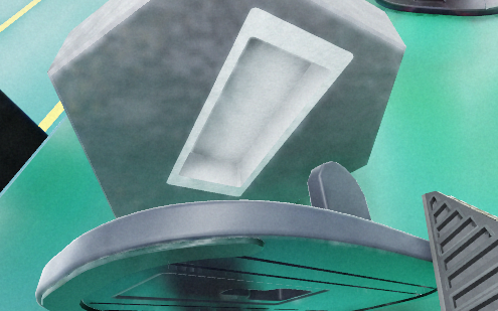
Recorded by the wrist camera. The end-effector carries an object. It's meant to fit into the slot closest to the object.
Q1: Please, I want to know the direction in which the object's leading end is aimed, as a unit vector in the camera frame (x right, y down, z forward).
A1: [-0.11, -0.82, 0.56]

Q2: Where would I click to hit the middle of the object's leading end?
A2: (263, 202)

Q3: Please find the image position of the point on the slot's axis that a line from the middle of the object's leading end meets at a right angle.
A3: (246, 186)

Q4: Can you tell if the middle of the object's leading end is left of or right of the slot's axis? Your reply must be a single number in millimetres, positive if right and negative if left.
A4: 5.0

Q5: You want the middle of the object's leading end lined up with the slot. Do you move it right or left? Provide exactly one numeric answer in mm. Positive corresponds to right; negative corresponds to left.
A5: -5.0

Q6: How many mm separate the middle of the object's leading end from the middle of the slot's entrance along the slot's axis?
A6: 23.3 mm

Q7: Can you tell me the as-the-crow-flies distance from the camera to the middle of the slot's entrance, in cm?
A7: 11.4 cm

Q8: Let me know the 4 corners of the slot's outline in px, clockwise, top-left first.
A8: (250, 35), (332, 70), (240, 187), (177, 175)

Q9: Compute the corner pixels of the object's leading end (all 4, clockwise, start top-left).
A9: (197, 230), (328, 156), (348, 167), (218, 234)

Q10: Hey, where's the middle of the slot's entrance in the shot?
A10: (244, 130)

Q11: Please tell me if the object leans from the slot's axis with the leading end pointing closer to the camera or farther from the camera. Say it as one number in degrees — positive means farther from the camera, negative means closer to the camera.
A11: -5

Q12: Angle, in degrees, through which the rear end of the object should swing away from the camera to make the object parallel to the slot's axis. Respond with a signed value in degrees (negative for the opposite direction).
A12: -5

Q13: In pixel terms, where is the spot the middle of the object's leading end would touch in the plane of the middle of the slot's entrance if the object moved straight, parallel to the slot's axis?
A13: (259, 149)

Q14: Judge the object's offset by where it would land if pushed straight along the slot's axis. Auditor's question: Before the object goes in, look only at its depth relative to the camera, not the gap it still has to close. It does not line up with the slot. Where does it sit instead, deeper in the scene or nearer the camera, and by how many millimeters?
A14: Deeper in the scene, 11.0 mm

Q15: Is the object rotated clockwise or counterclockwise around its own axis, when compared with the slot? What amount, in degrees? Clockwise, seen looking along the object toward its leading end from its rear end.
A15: clockwise, 15°

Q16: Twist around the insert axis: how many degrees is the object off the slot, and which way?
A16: 15°, clockwise

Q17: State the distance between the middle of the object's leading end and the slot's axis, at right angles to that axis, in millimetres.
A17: 12.1 mm
